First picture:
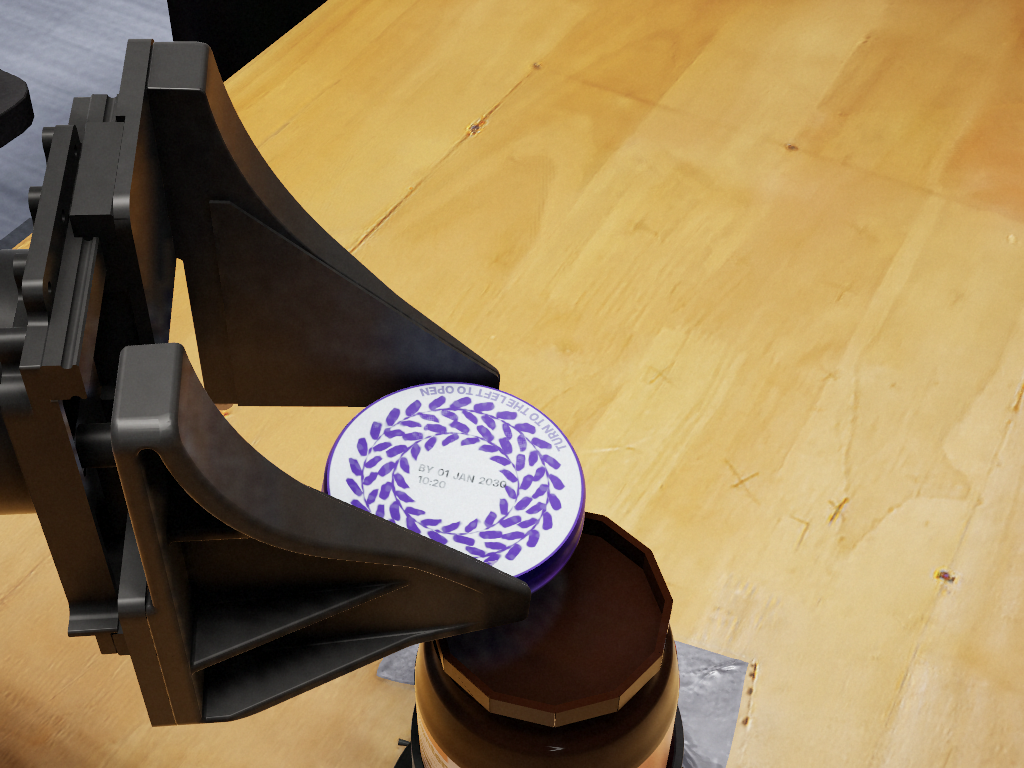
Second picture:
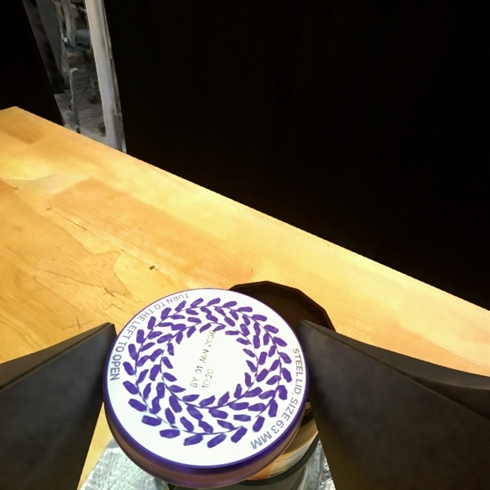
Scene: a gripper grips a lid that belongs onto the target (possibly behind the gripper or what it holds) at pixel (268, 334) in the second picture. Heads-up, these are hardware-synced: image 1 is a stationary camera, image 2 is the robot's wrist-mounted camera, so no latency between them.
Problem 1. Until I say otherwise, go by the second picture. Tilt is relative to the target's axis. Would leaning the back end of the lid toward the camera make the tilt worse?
No
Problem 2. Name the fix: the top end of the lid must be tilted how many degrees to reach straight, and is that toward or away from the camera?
6 degrees toward the camera
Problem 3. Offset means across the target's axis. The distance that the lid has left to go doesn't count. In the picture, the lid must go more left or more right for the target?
More right
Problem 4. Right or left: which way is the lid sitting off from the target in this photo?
left
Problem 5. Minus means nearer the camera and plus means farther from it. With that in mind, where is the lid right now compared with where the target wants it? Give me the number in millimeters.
-26.7 mm
